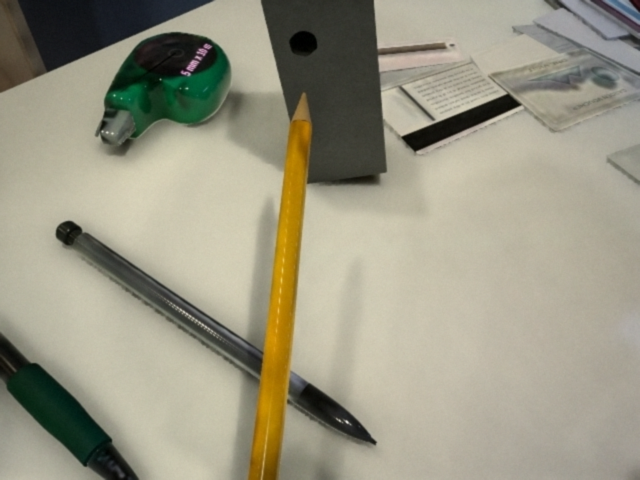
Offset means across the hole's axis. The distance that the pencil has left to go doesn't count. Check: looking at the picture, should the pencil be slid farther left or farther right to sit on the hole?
Farther right
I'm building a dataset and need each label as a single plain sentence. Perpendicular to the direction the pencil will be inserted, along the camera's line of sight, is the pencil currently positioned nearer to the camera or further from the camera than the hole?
It is positioned further from the camera.
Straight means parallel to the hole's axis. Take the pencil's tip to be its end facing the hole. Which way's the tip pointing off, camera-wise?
Toward the camera.
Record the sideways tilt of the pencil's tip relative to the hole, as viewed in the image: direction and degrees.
Right, 7°
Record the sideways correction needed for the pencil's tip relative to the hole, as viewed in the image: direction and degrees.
Left, 7°
